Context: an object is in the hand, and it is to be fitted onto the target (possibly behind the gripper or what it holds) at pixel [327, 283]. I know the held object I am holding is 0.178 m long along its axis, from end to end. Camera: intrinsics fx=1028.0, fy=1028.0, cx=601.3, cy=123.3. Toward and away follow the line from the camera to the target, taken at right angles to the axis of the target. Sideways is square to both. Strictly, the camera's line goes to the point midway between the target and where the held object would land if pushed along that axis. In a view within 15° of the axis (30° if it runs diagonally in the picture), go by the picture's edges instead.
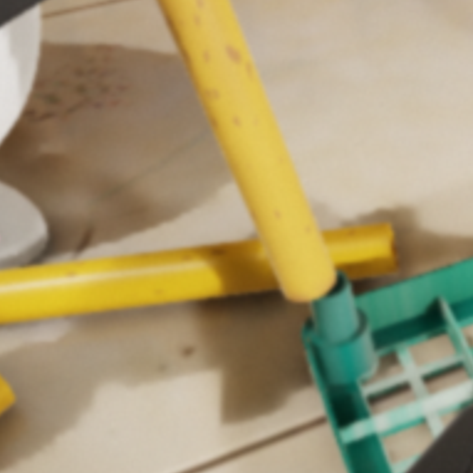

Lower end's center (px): (310, 282)
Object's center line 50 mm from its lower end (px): (265, 176)
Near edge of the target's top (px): (331, 297)
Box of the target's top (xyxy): [306, 269, 349, 298]
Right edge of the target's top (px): (348, 278)
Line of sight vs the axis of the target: 49°
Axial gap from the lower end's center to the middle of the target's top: 5.9 mm
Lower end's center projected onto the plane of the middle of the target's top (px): (312, 294)
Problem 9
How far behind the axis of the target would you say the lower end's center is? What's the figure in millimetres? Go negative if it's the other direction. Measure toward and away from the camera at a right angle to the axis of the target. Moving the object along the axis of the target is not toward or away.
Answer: -3.9
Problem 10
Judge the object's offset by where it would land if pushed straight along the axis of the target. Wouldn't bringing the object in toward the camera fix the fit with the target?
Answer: No
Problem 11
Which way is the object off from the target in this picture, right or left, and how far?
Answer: Left, 6.1 mm
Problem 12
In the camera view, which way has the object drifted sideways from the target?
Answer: To the left
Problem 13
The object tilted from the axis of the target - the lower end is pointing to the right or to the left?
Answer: Right
